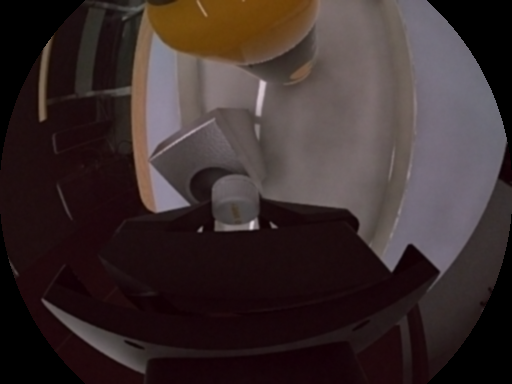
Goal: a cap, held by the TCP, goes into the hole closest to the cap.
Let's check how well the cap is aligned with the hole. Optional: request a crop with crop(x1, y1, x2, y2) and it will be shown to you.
crop(170, 120, 310, 260)
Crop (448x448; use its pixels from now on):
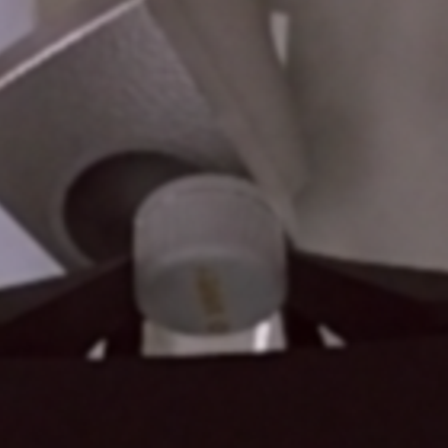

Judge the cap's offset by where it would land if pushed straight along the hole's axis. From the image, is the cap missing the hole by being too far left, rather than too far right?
No

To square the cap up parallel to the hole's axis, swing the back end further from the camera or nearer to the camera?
Nearer

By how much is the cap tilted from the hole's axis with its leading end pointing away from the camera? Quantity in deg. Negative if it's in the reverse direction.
-7

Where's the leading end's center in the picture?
[207, 226]

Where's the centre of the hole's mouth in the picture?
[144, 219]

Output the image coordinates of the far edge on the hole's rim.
[148, 276]

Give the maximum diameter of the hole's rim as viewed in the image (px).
166 px

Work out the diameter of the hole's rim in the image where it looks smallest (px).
126 px

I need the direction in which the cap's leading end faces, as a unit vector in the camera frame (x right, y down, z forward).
[-0.11, -0.75, 0.65]

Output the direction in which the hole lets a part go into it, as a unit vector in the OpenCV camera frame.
[-0.14, -0.67, 0.73]

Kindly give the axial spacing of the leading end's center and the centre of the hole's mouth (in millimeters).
3.4 mm

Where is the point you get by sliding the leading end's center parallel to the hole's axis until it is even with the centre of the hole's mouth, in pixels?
[207, 216]
